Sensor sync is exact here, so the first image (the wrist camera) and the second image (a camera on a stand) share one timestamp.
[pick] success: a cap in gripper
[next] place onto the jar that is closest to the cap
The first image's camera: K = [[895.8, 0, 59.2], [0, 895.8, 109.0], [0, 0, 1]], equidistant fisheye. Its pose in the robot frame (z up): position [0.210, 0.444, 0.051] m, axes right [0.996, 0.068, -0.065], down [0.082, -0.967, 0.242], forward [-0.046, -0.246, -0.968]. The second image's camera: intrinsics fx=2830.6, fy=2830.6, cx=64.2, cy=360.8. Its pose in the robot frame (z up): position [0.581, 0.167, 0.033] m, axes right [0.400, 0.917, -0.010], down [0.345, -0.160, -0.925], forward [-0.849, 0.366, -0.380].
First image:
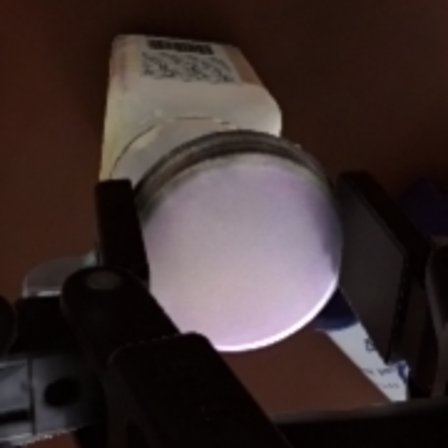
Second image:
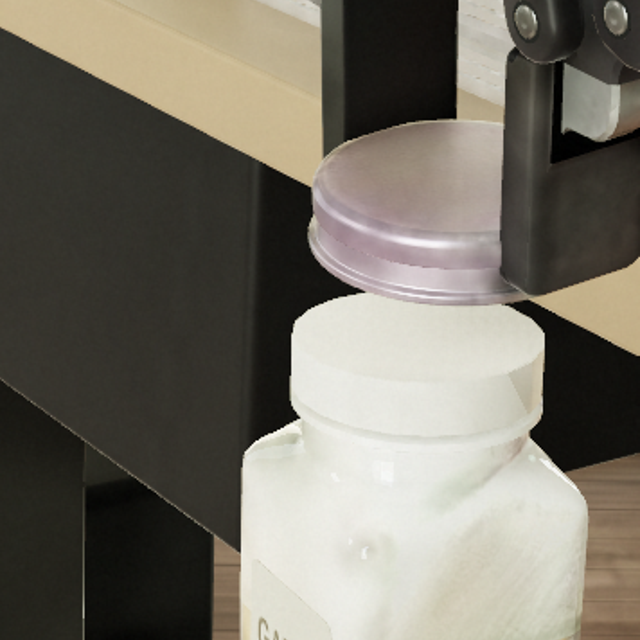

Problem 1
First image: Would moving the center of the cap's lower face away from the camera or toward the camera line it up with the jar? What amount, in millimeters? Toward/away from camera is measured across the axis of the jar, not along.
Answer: away, 0.7 mm
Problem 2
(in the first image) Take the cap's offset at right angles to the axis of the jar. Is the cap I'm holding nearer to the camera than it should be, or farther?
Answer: It's nearer than it should be.
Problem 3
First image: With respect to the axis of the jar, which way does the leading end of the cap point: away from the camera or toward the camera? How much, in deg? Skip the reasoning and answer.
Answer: toward, 6°
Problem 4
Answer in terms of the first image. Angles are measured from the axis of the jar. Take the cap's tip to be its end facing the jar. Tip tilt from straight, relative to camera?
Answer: 6° toward the camera.
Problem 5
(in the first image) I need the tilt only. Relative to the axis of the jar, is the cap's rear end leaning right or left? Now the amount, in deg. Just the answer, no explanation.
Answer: right, 2°
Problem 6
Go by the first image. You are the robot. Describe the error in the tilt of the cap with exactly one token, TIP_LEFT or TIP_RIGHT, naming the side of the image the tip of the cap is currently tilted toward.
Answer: TIP_LEFT
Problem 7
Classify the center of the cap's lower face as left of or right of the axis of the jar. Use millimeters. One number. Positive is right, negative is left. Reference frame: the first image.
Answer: +6.0
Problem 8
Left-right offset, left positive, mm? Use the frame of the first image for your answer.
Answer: -6.0 mm
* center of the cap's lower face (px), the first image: (230, 233)
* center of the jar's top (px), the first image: (195, 215)
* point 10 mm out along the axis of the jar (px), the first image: (199, 232)
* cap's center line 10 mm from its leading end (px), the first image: (240, 258)
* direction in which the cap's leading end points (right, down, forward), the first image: [-0.01, -0.33, 0.94]
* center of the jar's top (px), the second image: (418, 334)
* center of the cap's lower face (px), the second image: (456, 240)
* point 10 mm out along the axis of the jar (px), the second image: (420, 273)
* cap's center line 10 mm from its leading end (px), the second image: (457, 179)
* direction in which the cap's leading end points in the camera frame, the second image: [0.06, 0.88, 0.47]
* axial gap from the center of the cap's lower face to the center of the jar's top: 16.6 mm
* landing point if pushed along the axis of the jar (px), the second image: (451, 343)
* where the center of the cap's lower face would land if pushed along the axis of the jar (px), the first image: (221, 205)
